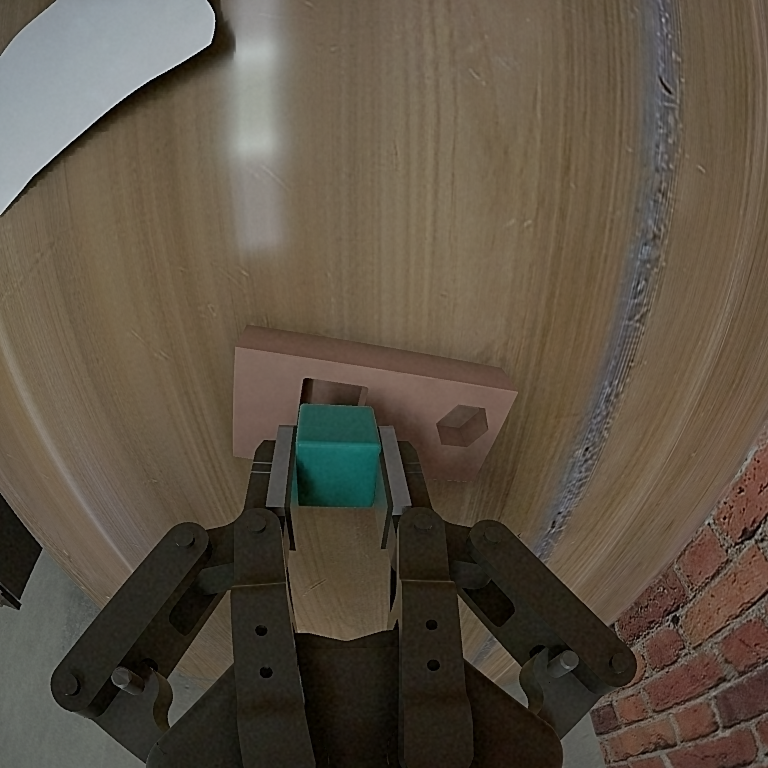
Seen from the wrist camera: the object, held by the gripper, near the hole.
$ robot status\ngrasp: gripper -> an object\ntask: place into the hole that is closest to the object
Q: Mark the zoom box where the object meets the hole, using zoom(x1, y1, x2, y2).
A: zoom(250, 310, 460, 520)
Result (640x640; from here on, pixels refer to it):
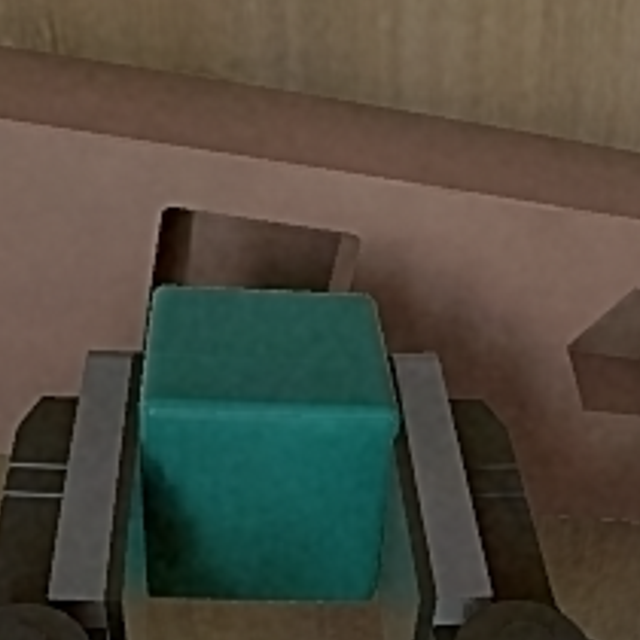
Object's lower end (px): [259, 381]
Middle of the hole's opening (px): [246, 303]
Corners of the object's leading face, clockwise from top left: [153, 280], [376, 290], [354, 471], [152, 464]
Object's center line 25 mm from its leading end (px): [264, 511]
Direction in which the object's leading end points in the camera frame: [-0.13, -0.43, 0.89]
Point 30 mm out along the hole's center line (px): [245, 449]
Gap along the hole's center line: 22.7 mm
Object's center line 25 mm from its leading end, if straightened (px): [260, 530]
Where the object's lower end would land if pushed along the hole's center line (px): [258, 276]

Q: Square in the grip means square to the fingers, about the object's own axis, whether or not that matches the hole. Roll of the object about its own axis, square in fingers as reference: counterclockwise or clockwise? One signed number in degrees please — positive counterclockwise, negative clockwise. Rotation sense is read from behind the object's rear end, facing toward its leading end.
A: -2

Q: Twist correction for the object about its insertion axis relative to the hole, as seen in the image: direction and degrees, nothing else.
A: clockwise 6°

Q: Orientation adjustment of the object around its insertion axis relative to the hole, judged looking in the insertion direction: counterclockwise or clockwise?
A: clockwise

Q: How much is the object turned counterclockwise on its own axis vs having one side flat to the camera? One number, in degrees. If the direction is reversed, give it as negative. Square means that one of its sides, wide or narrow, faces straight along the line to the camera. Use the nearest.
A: -5

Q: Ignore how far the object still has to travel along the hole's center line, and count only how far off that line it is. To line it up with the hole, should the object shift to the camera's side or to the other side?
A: the other side

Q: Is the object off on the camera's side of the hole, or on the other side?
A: the camera's side

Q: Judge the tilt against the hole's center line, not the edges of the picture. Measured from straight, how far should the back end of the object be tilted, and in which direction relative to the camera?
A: 7°, away from the camera

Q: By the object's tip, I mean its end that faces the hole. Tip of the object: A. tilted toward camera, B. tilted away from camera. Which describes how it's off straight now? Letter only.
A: B

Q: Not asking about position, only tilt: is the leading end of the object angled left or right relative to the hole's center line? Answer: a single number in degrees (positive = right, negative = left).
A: -1
